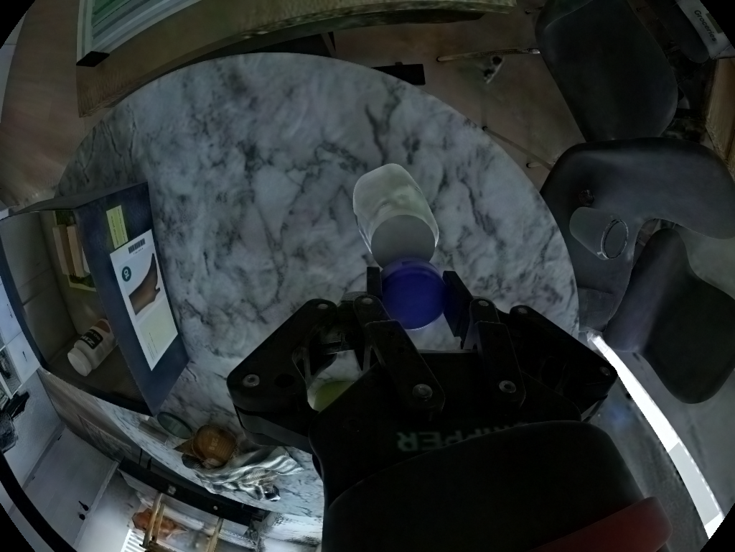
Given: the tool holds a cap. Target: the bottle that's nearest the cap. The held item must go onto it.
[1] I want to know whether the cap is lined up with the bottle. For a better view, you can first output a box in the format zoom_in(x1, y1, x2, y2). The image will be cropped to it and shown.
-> zoom_in(320, 180, 520, 380)
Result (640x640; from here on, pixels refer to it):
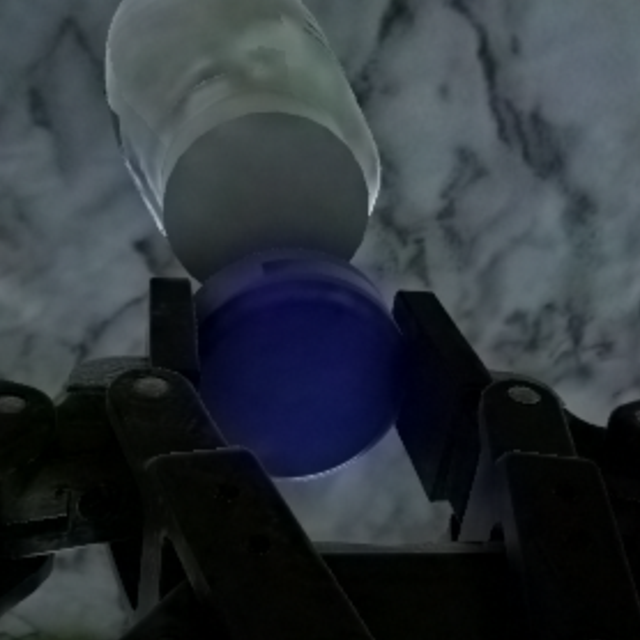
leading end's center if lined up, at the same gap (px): x=268, y=216

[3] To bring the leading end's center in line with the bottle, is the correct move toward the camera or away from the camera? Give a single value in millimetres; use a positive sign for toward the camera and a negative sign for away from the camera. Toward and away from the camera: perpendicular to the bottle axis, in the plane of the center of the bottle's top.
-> 25.1

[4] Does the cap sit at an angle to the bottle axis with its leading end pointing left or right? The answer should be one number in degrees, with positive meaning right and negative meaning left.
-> -1
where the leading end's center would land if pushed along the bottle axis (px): x=282, y=338
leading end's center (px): x=284, y=345
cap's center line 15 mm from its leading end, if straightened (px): x=294, y=387
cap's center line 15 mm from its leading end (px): x=295, y=387
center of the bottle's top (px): x=267, y=211
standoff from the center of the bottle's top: 2.8 mm
